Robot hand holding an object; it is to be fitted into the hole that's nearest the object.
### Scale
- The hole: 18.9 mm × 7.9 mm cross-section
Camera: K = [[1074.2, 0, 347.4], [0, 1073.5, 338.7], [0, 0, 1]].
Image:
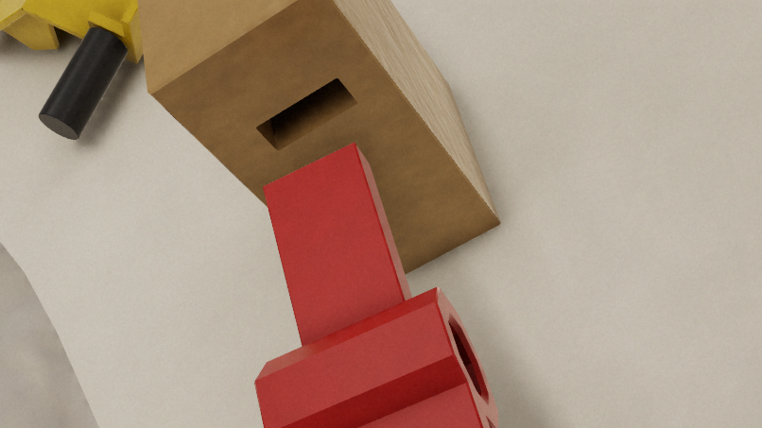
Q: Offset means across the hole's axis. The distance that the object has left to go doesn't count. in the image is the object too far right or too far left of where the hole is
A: too far left
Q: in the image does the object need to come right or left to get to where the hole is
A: right
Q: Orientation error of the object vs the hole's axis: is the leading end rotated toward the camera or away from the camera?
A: toward
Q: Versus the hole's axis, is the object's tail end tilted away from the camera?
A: yes
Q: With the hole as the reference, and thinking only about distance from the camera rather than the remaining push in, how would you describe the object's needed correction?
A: Further from the camera
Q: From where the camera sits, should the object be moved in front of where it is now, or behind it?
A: behind
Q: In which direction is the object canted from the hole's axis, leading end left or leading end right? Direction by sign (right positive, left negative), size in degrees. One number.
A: -1.9
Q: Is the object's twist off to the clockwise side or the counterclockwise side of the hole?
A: clockwise
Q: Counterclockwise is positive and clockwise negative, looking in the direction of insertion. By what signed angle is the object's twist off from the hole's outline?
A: -6.1°
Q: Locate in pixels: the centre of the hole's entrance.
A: (306, 115)
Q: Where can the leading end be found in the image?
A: (315, 174)
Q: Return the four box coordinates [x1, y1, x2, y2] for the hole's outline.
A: [255, 77, 358, 151]
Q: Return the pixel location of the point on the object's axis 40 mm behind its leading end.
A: (370, 365)
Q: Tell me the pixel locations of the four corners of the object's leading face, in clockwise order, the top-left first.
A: (261, 185), (354, 140), (369, 163), (279, 206)
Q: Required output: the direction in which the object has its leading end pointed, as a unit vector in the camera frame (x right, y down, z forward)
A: [-0.23, -0.82, 0.53]
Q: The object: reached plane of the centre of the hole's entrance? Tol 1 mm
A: no
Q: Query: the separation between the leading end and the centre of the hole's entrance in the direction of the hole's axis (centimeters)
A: 2.3 cm
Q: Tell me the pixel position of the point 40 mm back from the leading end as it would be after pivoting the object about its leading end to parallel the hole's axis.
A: (358, 354)
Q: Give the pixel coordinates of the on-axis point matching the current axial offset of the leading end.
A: (327, 200)
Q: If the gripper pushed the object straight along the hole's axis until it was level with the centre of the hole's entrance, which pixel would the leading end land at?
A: (295, 88)
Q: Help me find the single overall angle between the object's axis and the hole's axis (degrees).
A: 5.6°
